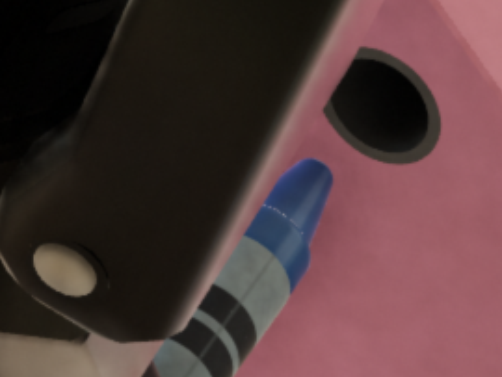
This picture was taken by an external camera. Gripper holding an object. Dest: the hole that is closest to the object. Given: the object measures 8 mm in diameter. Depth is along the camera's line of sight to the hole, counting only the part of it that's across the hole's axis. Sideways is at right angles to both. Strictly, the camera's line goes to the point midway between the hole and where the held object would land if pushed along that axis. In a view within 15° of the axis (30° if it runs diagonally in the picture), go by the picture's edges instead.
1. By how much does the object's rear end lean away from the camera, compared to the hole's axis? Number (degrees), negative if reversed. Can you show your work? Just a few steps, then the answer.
Leading end at (320, 167)
20 mm back along its center line: (201, 330)
If it were straight, that would be at (194, 310)
The difference has a component of 11.3 px away from the camera
At about 8.87 px/mm, that's 11.3 / 8.87 = 1.3 mm
Its rear end leans asin(1.3 / 20) = 4° that way, so its leading end points towards the camera
=> 4
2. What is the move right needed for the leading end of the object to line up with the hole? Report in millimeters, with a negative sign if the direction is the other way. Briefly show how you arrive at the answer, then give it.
Leading end at (320, 167), hole at (378, 105)
Gap along the axis ≈ 9.4 mm
Pushed straight in, it lands at (376, 103)
Its miss has a component of 3.5 px left
Scale that way ≈ 12.58 px/mm
Offset = 3.5 / 12.58 = 0.3 mm
=> 0.3
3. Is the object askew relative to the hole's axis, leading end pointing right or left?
left
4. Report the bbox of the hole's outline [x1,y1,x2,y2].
[329, 58, 428, 152]
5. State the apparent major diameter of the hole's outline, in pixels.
111 px
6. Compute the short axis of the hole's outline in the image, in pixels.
78 px
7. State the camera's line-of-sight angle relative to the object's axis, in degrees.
50°
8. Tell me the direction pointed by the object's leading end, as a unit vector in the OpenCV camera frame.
[0.42, -0.62, 0.67]
